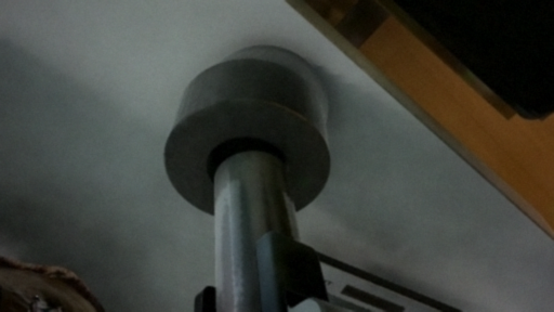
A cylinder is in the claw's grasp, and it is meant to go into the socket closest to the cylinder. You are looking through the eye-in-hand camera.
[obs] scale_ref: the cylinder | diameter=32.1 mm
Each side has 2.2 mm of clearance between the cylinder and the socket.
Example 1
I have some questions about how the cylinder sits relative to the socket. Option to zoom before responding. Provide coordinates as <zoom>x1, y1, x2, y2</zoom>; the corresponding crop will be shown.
<zoom>110, 90, 290, 270</zoom>
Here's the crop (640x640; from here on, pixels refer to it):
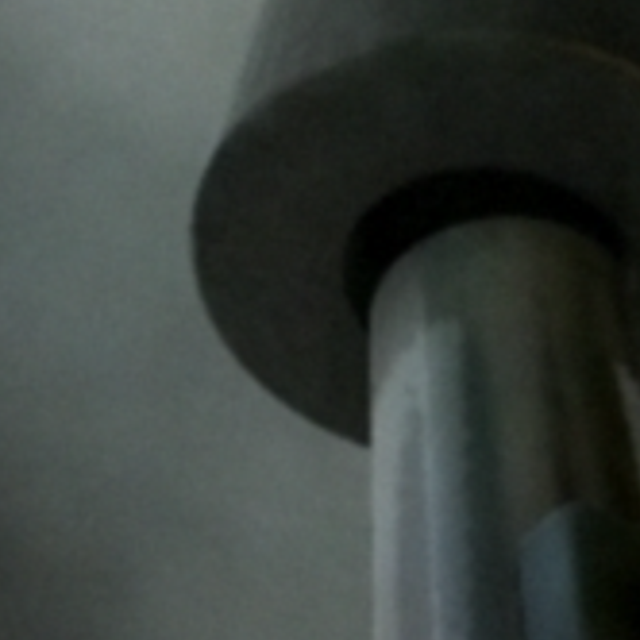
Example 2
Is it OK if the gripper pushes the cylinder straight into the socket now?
No. Swing the cylinder's back end 7° left, pivoting on its leading end. Move the cylinder 2 mm left. Then push it straight in.
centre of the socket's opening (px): x=488, y=282
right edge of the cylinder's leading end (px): x=631, y=311
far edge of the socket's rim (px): x=481, y=383
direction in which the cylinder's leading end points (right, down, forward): [-0.12, -0.66, 0.74]
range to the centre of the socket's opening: 18.7 cm
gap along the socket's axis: 4 mm
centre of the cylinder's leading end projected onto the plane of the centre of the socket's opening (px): x=504, y=291
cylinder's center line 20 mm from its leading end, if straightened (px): x=493, y=435
